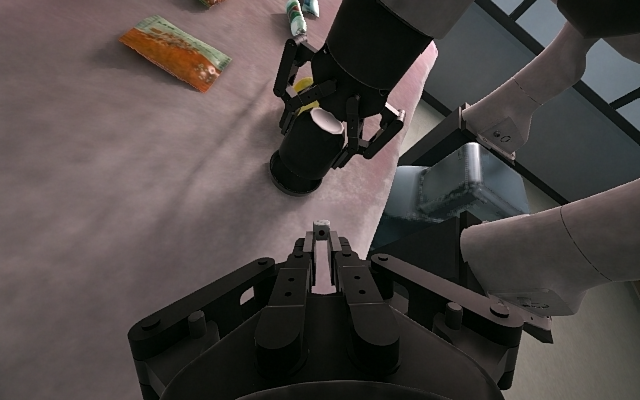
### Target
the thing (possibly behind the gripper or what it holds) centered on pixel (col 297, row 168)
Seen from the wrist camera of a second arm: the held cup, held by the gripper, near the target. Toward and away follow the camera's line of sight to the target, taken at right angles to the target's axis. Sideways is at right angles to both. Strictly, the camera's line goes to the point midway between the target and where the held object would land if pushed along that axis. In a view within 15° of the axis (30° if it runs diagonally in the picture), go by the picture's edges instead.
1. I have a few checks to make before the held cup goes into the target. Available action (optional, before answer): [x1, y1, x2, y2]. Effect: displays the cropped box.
[250, 110, 360, 220]
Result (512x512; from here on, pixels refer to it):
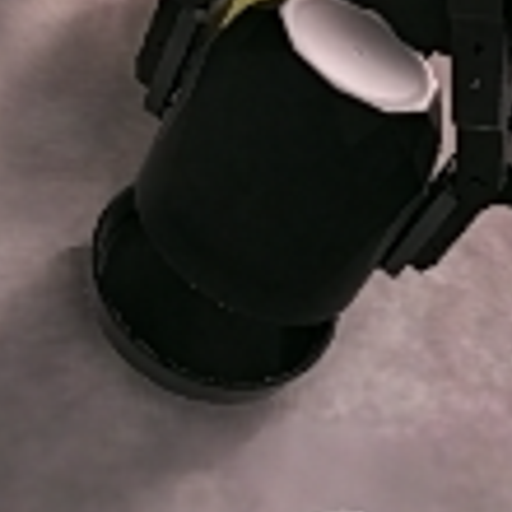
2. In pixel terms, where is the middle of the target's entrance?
(221, 274)
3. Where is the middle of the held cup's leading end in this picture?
(253, 226)
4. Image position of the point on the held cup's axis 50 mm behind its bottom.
(329, 100)
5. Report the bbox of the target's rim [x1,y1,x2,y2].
[99, 174, 332, 380]
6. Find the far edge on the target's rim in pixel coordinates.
(265, 196)
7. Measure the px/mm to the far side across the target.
2.4
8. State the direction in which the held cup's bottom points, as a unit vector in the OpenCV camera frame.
[-0.46, 0.54, 0.71]
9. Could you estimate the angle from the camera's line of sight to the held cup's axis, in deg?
51°
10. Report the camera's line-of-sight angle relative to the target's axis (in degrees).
39°
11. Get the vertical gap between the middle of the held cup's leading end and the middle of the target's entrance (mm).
21.9 mm
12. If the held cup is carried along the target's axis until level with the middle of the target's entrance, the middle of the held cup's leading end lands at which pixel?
(230, 266)
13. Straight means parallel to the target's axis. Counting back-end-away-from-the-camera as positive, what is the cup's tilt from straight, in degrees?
9 degrees
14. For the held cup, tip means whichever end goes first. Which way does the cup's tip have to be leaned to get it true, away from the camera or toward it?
Away
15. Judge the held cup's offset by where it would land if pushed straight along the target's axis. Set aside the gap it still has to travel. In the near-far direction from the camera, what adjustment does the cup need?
Move it nearer the camera.
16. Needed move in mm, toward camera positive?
4.7 mm
